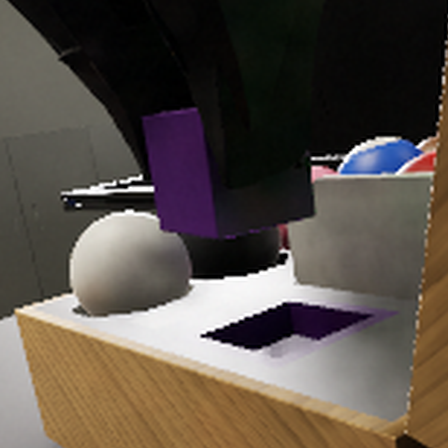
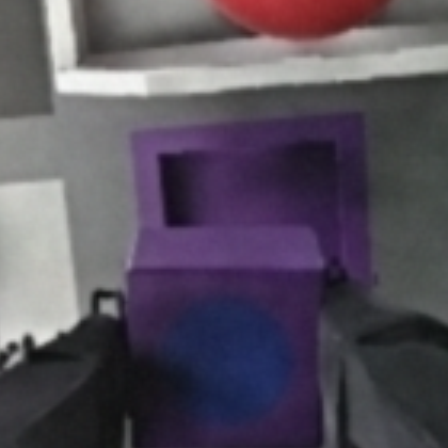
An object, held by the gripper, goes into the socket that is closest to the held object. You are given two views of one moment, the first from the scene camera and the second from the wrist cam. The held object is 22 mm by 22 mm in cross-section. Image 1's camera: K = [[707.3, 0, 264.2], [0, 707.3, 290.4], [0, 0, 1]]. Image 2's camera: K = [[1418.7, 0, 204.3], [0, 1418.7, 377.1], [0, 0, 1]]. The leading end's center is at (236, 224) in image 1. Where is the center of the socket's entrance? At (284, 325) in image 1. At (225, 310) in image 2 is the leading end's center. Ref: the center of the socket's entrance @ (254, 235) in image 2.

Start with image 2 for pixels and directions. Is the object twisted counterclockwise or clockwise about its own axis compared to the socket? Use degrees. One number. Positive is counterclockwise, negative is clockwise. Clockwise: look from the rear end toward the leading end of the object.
-3

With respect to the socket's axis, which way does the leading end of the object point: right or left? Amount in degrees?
1° left

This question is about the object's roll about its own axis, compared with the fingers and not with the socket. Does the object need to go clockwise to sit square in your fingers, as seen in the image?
No

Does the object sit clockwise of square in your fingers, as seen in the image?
Yes

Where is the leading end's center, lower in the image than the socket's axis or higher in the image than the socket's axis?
lower

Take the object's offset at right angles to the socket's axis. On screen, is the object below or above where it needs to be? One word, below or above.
below
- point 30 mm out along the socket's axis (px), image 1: (260, 173)
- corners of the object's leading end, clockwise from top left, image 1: (158, 231), (251, 210), (318, 216), (218, 241)
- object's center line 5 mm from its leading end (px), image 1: (233, 198)
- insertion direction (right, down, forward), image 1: [0.15, 0.96, 0.25]
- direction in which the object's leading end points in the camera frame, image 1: [0.12, 0.96, 0.25]
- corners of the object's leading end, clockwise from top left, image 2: (136, 226), (312, 224), (310, 392), (140, 393)
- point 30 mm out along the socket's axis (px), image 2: (256, 295)
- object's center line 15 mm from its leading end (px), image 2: (225, 344)
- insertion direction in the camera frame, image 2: [0.03, -0.33, 0.94]
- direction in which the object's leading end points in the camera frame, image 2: [0.01, -0.31, 0.95]
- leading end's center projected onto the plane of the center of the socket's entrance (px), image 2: (227, 267)
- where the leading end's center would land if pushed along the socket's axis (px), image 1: (254, 329)
